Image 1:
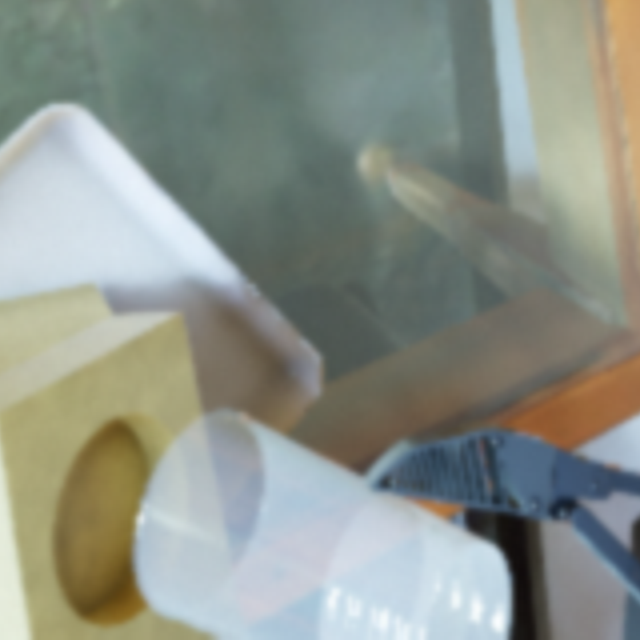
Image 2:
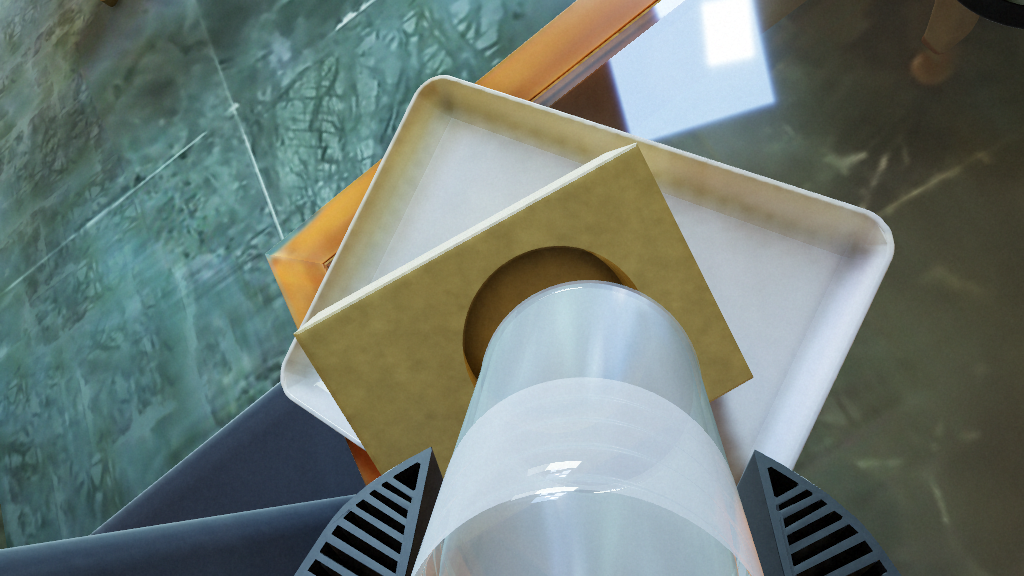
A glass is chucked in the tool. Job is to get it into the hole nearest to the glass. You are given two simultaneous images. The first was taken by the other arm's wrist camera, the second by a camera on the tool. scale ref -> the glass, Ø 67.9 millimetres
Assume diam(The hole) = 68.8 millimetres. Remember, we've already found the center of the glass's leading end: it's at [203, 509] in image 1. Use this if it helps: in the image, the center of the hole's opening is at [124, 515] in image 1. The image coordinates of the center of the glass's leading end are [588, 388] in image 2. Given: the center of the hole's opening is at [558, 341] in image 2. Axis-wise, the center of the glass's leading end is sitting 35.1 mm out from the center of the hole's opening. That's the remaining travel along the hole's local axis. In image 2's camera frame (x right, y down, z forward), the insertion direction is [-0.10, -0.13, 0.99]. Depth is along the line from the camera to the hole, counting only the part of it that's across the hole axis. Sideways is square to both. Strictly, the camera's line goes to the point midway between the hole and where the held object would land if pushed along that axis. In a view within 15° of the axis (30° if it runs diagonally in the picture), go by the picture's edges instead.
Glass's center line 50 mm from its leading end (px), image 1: [299, 555]
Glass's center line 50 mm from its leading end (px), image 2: [587, 450]
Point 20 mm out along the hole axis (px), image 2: [568, 353]
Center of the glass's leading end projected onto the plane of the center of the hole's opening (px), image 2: [567, 361]
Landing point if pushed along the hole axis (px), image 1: [140, 504]

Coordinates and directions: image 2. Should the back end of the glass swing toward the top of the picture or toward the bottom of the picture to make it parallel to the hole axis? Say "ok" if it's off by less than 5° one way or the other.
ok

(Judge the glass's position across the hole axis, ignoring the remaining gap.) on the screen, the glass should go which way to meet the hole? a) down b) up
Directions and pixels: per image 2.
b

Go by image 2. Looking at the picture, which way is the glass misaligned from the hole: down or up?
Down

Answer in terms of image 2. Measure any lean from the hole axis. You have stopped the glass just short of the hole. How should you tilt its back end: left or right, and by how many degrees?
Right, 13°

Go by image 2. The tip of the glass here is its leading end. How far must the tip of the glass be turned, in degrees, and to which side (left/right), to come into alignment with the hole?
13 degrees, left

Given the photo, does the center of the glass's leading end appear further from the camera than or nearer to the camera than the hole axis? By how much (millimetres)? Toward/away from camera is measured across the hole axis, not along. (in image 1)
Further, 8 mm

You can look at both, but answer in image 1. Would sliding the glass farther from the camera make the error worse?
Yes
